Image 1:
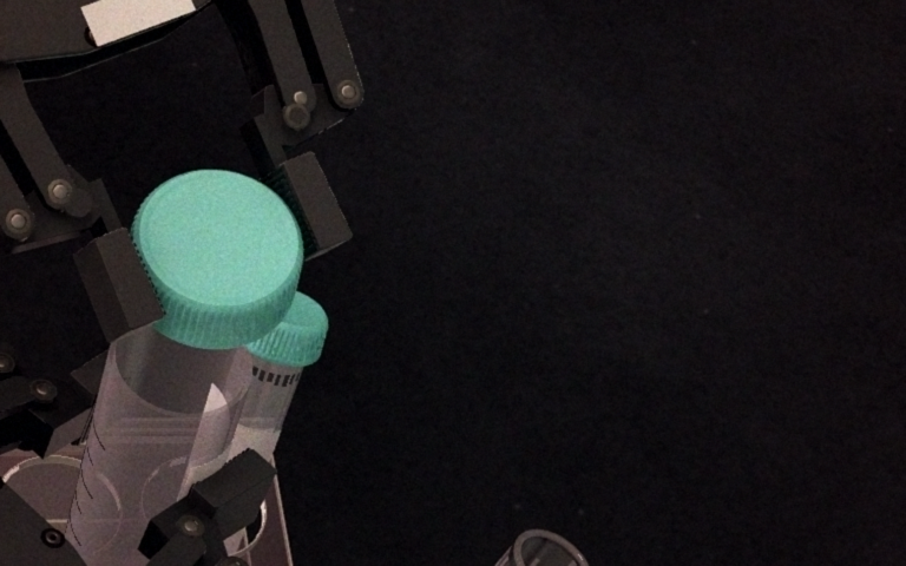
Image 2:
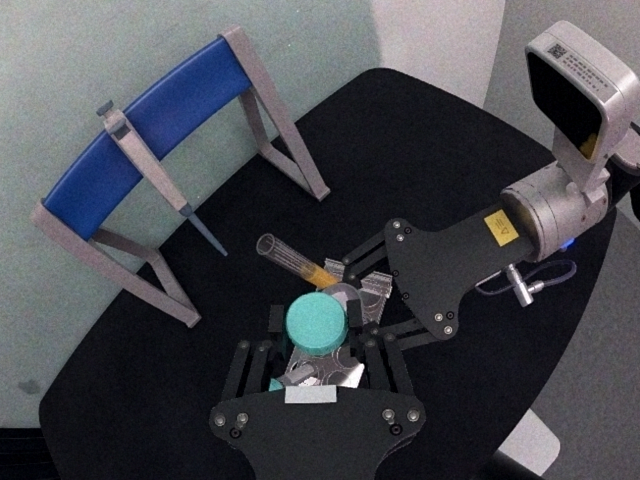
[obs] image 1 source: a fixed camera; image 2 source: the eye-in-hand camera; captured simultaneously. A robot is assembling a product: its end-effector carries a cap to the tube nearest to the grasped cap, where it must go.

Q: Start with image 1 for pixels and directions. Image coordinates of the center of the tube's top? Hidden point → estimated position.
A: x=181, y=360
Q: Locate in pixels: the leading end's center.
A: x=209, y=274
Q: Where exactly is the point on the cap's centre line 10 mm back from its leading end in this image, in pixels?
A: x=216, y=247
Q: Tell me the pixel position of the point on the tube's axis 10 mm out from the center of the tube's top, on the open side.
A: x=190, y=327
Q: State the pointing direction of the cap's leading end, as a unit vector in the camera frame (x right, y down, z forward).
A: [-0.20, 0.52, 0.83]
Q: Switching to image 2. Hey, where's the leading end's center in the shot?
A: x=317, y=326
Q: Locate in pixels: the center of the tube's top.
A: x=339, y=305
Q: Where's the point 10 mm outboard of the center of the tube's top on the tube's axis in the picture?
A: x=337, y=301
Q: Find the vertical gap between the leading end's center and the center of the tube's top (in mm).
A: 6.0 mm
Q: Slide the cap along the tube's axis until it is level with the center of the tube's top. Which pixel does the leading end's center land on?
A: x=319, y=327
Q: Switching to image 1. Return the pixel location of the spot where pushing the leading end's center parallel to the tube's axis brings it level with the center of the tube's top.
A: x=204, y=294
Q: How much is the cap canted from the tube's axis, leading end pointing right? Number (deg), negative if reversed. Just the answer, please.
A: 1
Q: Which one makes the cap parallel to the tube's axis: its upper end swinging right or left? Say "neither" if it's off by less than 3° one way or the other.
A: neither
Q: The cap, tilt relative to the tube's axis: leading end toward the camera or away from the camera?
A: Away
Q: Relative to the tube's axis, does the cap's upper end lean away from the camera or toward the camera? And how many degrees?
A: Toward, 9°
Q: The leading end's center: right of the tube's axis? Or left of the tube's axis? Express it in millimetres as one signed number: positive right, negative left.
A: 0.9
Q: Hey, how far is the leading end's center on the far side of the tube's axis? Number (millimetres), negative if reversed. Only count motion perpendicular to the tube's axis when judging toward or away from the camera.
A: 17.9
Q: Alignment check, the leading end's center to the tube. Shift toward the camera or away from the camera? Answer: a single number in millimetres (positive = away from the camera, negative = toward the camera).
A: -17.9
